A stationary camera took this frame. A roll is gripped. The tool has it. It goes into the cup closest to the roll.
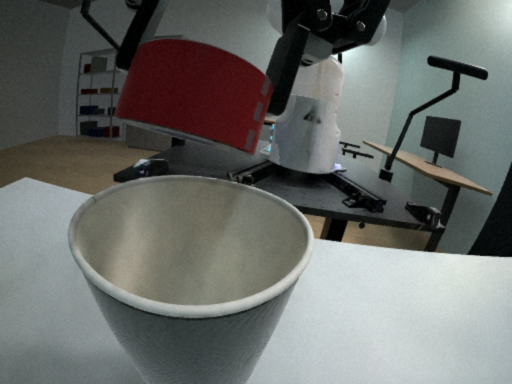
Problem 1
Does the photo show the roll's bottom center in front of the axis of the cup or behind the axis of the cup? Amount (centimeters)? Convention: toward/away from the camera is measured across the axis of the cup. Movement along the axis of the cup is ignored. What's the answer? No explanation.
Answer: behind, 1.0 cm
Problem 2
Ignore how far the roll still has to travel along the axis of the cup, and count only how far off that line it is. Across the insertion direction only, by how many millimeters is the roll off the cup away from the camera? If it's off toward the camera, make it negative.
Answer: +10 mm
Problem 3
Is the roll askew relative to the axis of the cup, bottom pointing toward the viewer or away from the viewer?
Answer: toward
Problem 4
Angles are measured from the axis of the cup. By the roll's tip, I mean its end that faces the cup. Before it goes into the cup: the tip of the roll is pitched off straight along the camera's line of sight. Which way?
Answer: Toward the lens
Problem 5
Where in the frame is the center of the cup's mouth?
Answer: (191, 215)
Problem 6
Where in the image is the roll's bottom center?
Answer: (183, 137)
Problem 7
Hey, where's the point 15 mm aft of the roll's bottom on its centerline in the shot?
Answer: (196, 98)
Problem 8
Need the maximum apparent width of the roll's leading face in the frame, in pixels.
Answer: 146 px
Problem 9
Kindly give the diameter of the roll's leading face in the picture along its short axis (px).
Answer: 7 px
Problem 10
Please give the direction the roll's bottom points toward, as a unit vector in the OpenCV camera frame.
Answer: [-0.28, 0.96, 0.10]
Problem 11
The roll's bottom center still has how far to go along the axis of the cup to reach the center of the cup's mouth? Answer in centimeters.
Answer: 2.6 cm
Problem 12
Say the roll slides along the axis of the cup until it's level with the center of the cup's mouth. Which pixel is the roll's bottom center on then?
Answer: (180, 203)
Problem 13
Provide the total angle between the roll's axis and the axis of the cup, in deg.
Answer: 17 deg
